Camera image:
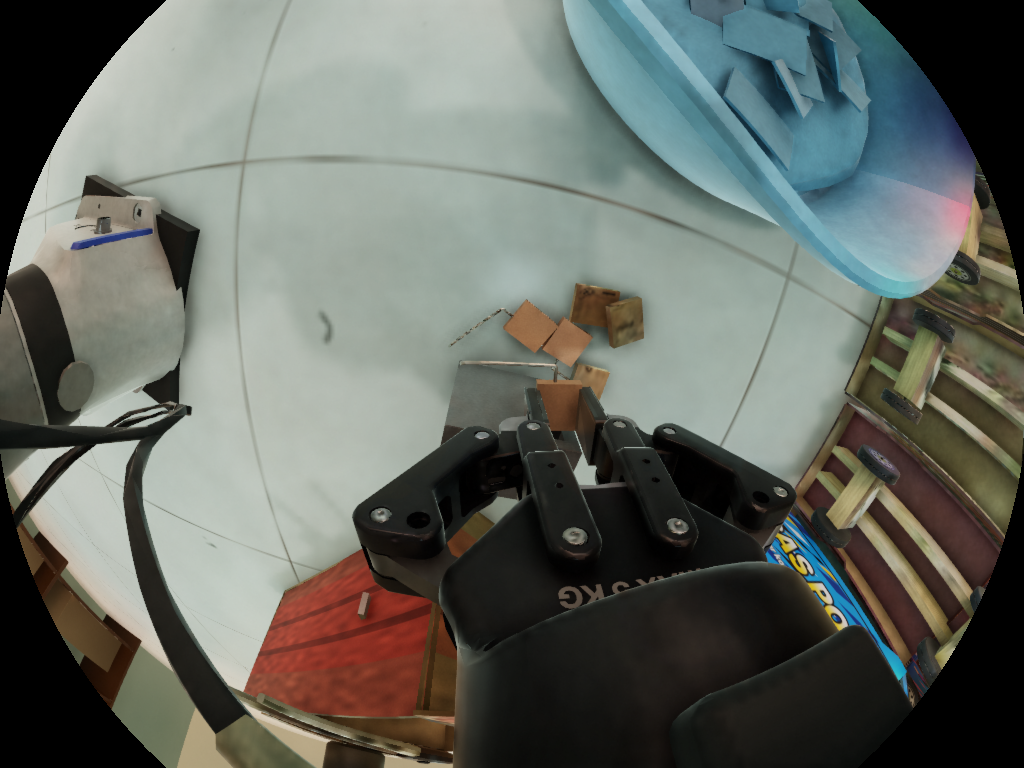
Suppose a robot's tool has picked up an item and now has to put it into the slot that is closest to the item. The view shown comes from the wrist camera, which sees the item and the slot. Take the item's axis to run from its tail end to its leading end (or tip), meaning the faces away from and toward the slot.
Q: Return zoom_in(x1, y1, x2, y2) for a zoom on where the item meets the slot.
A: zoom_in(490, 330, 620, 460)
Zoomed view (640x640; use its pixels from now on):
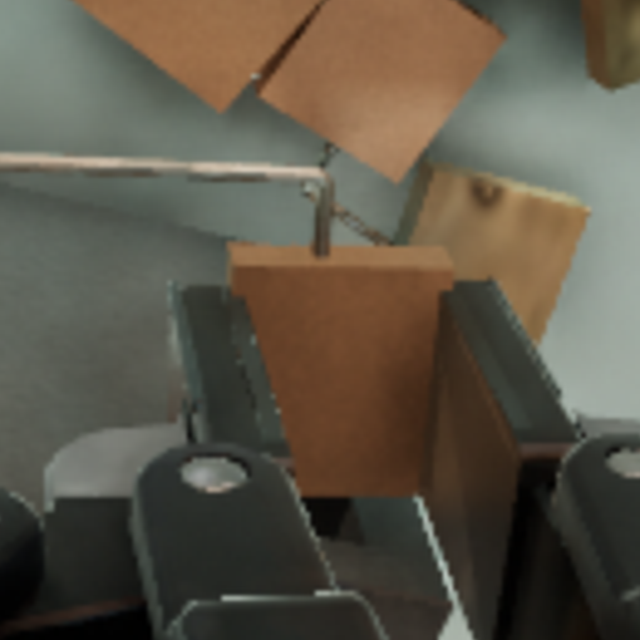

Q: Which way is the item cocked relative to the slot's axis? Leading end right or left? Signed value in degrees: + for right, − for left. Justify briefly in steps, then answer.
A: Leading end at (320, 482)
30 mm back along its center line: (345, 202)
If it were straight, that would be at (422, 217)
The difference has a component of 77.0 px left
At about 10.7 px/mm, that's 77.0 / 10.7 = 7.2 mm
Its tail end leans asin(7.2 / 30) = 14° that way, so its leading end points right
So: +14

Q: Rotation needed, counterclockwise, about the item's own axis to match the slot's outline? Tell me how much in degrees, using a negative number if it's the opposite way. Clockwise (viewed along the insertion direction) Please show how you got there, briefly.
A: Across its leading end, its midline runs from (216, 482) to (422, 481)
Matched to the slot, that would run from (216, 483) to (421, 481)
So it's rolled about 1° clockwise
So: +1

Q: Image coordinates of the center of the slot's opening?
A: (248, 499)

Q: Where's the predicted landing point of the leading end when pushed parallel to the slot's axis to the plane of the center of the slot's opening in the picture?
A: (305, 520)

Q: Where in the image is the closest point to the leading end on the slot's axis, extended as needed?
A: (262, 460)
